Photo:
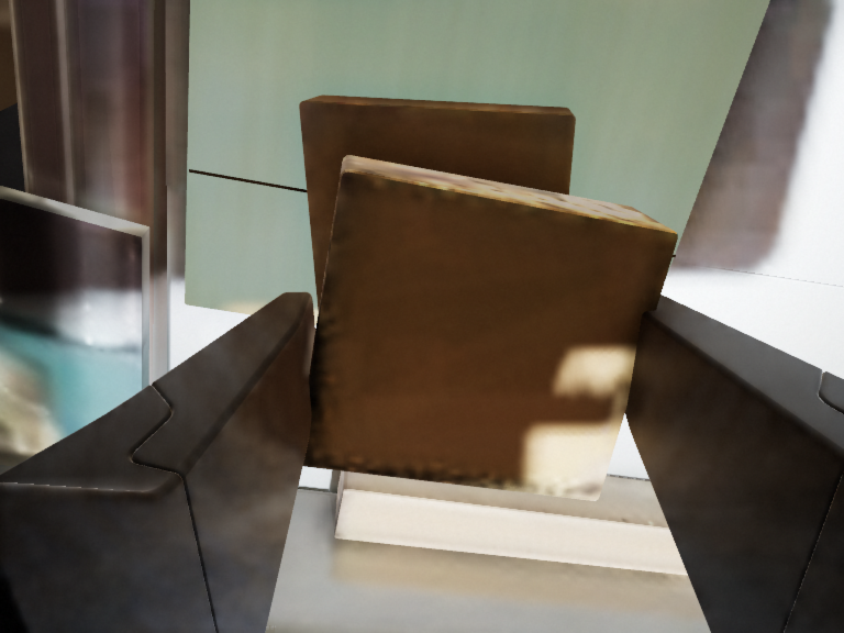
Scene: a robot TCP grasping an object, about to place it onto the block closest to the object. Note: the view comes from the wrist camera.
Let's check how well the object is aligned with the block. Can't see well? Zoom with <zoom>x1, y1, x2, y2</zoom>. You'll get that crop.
<zoom>240, 60, 730, 550</zoom>
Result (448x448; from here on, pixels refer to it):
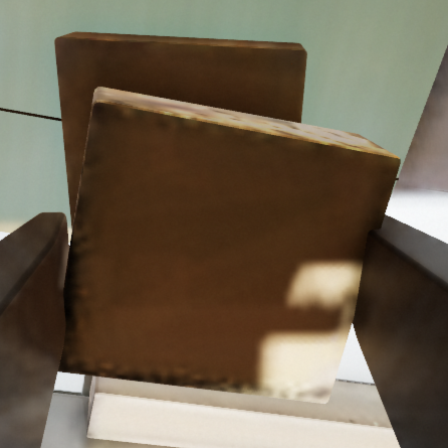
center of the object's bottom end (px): [205, 233]
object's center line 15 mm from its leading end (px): [210, 279]
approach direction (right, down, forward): [-0.03, -0.48, 0.88]
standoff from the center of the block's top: 20 mm
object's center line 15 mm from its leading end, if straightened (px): [213, 280]
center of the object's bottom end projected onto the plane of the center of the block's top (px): [196, 184]
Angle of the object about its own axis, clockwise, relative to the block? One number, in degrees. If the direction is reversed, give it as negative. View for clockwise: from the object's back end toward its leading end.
+12
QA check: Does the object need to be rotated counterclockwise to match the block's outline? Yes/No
Yes
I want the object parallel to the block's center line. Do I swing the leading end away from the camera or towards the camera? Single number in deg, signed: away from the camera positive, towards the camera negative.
-1
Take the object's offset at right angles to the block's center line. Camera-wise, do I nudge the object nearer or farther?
nearer
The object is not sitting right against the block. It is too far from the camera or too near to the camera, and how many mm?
Too far from the camera, by 6 mm.
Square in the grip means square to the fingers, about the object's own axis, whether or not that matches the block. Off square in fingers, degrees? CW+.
+11°
